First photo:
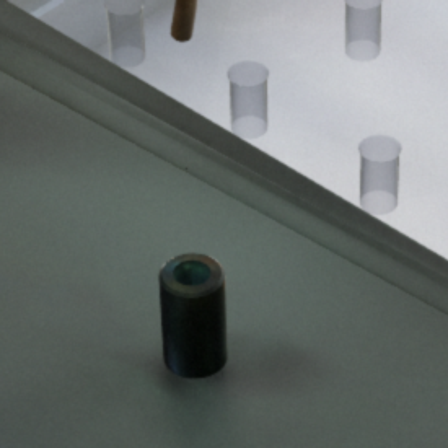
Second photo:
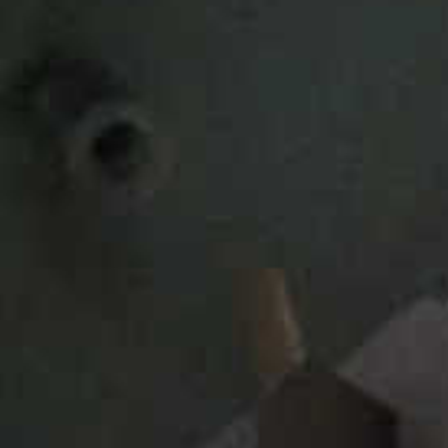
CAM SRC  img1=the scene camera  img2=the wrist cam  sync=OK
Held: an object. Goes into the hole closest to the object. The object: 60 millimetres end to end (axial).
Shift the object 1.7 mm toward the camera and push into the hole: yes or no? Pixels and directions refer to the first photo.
No. Swing the object's back end 8.2 deg left and 9.8 deg away from the camera, pivoting on its leading end. Then make that move, and guide it straight in.

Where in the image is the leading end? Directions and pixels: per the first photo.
(181, 35)

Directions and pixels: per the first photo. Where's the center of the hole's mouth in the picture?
(191, 273)

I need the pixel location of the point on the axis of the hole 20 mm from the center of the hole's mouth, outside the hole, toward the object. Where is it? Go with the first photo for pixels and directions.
(185, 144)

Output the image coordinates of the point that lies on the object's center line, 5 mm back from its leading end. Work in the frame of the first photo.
(186, 3)

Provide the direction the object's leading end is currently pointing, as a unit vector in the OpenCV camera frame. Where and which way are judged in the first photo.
[-0.19, 0.59, 0.78]

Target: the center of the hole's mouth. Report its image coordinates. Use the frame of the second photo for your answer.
(121, 152)

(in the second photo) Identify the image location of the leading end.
(260, 282)

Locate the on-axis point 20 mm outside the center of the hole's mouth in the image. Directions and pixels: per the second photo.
(181, 226)

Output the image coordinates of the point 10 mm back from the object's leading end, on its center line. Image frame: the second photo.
(283, 366)

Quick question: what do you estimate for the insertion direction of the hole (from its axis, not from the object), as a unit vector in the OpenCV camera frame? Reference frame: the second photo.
[-0.17, -0.34, 0.92]

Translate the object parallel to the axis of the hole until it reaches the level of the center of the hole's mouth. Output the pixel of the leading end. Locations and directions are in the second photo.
(142, 143)

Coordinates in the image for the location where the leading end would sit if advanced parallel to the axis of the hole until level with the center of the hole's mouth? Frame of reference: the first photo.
(191, 263)
